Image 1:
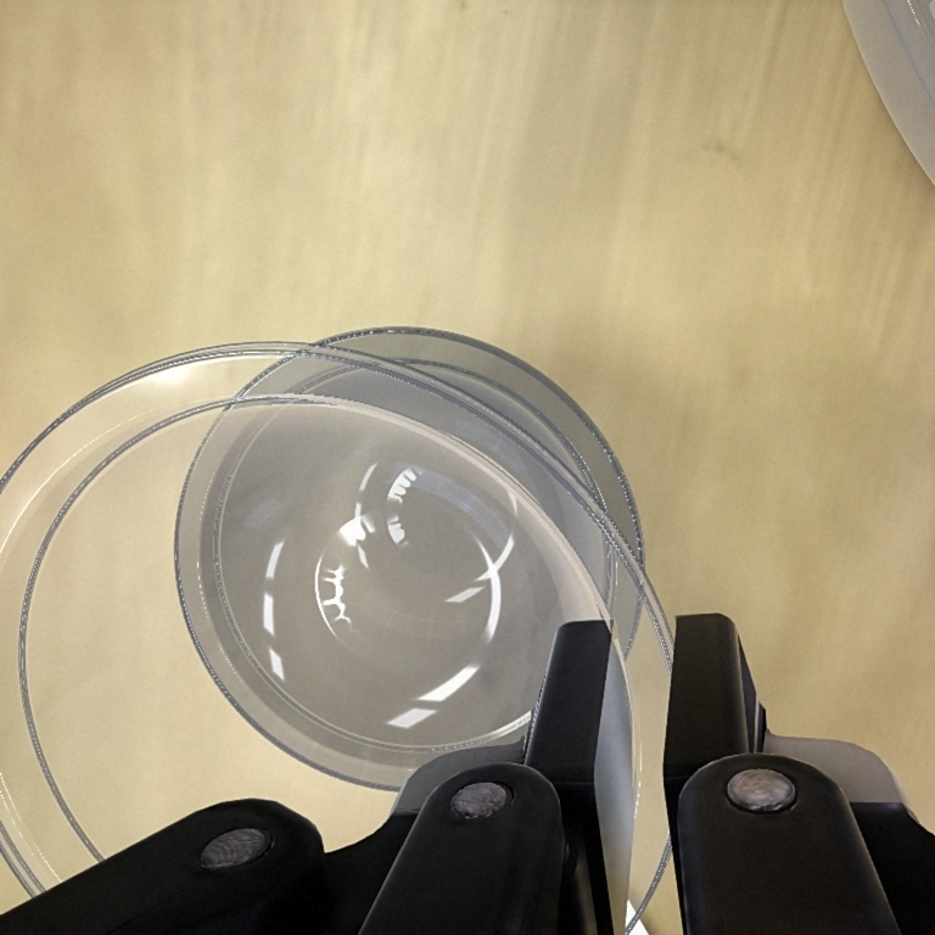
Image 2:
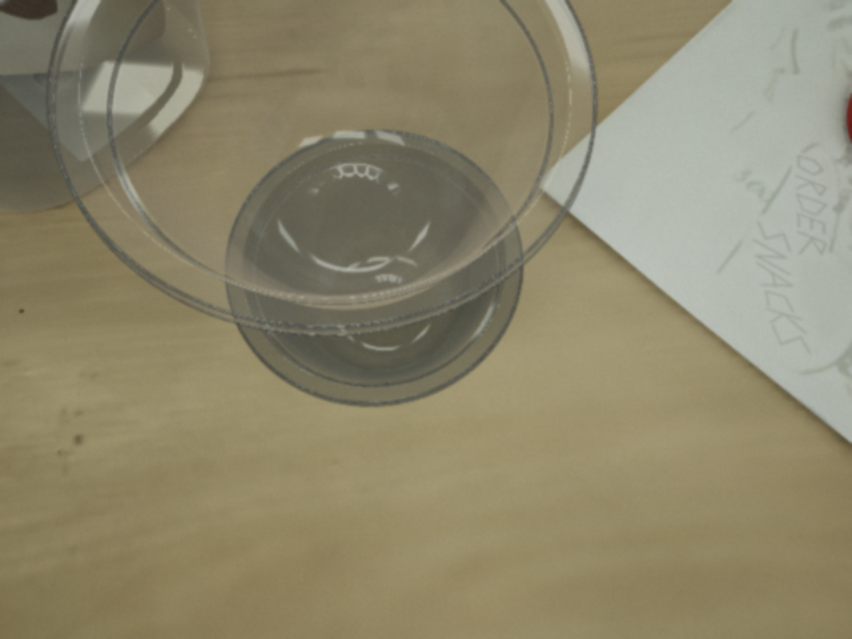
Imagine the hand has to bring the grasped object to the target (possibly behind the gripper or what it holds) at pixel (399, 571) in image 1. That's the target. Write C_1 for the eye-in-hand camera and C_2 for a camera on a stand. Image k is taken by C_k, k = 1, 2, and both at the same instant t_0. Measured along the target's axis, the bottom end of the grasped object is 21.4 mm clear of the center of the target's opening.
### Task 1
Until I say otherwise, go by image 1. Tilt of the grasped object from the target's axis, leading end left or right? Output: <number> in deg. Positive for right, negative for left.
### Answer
+2.7
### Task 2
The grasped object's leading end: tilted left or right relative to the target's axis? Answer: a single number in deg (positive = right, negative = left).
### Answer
+2.7
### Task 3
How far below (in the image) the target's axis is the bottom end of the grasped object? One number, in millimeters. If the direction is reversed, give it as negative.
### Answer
-3
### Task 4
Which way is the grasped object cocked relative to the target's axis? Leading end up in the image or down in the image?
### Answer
Up
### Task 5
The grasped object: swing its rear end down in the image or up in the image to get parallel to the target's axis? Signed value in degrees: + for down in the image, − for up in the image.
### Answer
-2.9
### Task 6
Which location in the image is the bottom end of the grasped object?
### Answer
[398, 590]
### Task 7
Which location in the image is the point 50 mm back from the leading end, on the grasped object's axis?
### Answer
[299, 722]
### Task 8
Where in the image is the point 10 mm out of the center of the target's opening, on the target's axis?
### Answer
[388, 585]
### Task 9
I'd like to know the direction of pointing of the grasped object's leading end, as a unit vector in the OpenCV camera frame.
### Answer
[0.19, -0.21, 0.96]
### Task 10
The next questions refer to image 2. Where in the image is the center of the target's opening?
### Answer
[374, 254]
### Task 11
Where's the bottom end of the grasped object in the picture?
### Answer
[355, 211]
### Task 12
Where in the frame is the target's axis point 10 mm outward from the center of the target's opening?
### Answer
[371, 240]
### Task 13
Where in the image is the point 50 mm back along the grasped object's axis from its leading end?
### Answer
[336, 82]
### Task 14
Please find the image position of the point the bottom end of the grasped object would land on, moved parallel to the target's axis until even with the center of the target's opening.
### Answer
[363, 244]
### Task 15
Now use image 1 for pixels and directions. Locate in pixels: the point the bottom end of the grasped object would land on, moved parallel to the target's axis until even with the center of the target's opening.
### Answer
[421, 559]
